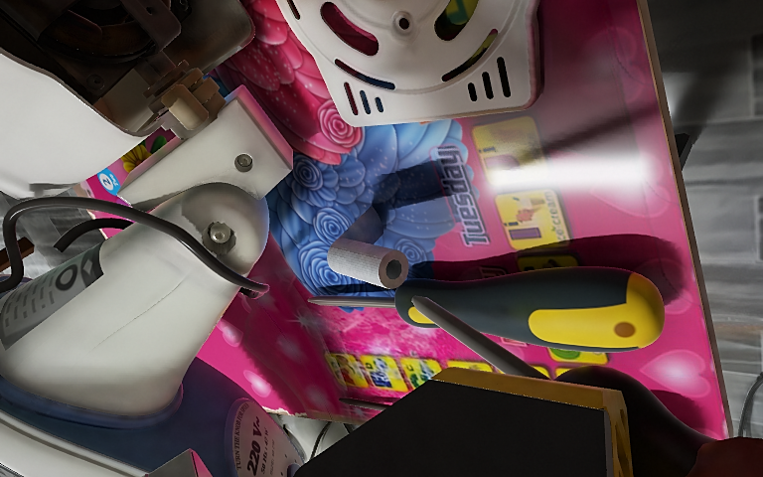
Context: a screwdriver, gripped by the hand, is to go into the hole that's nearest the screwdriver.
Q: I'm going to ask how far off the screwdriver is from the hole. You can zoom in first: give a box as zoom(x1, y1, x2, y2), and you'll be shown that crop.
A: zoom(330, 200, 470, 340)
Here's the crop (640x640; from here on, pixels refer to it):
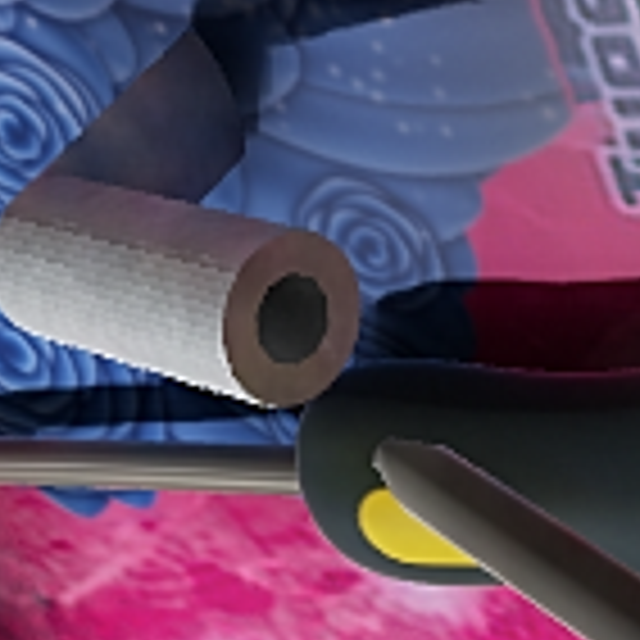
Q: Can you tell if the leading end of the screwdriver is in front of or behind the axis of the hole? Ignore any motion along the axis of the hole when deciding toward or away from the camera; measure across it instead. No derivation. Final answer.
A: In front
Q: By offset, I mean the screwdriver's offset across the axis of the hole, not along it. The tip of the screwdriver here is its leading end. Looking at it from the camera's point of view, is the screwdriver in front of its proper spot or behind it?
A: front
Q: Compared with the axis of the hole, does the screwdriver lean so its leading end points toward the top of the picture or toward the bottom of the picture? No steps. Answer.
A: Up
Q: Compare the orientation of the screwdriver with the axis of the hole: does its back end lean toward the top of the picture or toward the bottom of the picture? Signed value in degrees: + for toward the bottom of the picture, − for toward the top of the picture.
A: 9.5
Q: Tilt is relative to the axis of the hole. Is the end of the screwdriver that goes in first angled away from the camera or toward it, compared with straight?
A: away
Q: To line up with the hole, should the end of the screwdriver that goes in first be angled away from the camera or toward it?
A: toward
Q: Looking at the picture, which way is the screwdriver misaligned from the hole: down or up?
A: Down
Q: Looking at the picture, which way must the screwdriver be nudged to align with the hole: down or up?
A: Up
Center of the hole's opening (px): [292, 319]
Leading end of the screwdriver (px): [389, 454]
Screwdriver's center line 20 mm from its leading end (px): [509, 537]
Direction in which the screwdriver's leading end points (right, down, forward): [-0.43, -0.24, 0.87]
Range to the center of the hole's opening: 24.8 cm
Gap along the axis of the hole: 19 mm
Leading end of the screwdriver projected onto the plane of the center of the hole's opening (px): [256, 412]
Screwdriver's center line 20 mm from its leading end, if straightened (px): [552, 506]
